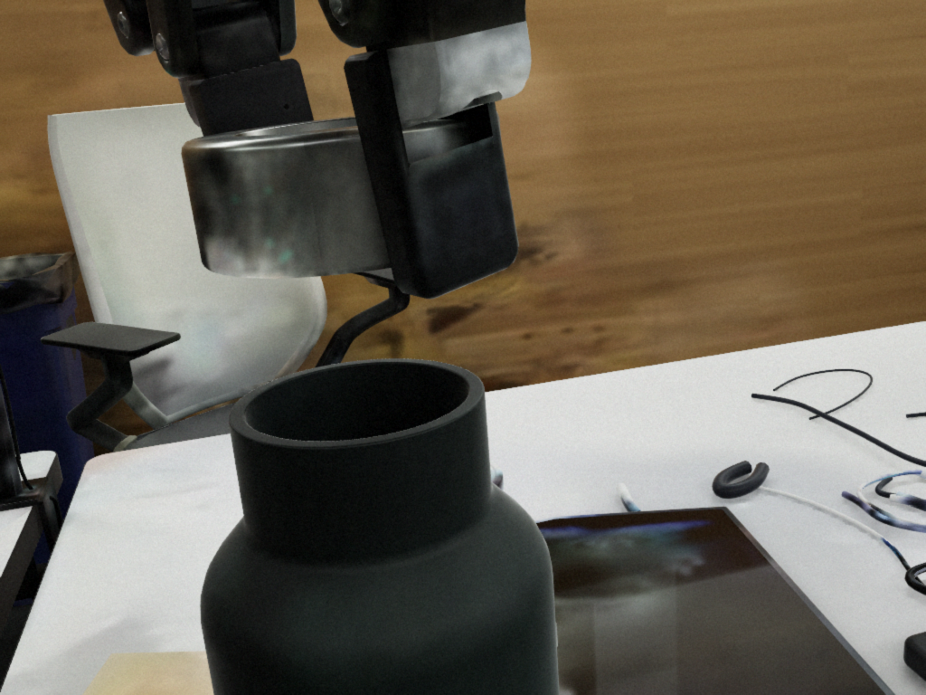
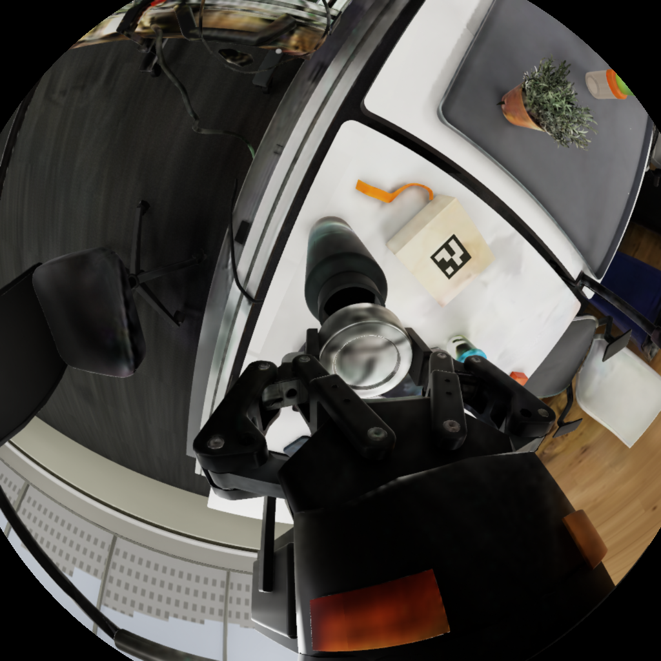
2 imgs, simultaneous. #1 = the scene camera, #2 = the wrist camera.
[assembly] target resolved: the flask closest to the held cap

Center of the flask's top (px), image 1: (357, 396)
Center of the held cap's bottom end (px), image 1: (357, 242)
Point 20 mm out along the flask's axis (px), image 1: (345, 294)
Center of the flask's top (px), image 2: (352, 314)
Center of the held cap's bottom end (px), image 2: (361, 343)
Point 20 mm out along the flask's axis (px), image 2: (356, 329)
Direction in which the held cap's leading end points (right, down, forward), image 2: [-0.07, -0.51, 0.86]
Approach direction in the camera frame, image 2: [-0.06, -0.53, 0.85]
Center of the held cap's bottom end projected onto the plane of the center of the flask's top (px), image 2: (354, 320)
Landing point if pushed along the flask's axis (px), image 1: (374, 387)
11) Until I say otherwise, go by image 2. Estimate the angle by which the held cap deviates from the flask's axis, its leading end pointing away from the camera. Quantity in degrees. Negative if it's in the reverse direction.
+1
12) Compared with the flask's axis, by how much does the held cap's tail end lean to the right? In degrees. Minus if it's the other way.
+1
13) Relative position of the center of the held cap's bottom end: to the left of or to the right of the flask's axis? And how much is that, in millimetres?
Right, 0.3 mm
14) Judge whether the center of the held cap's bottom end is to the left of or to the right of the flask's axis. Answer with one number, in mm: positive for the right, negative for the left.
+0.3
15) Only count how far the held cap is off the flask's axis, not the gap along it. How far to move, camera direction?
5.2 mm toward the camera.
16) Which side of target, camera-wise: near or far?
Far.
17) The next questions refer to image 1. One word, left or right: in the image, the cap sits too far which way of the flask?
right
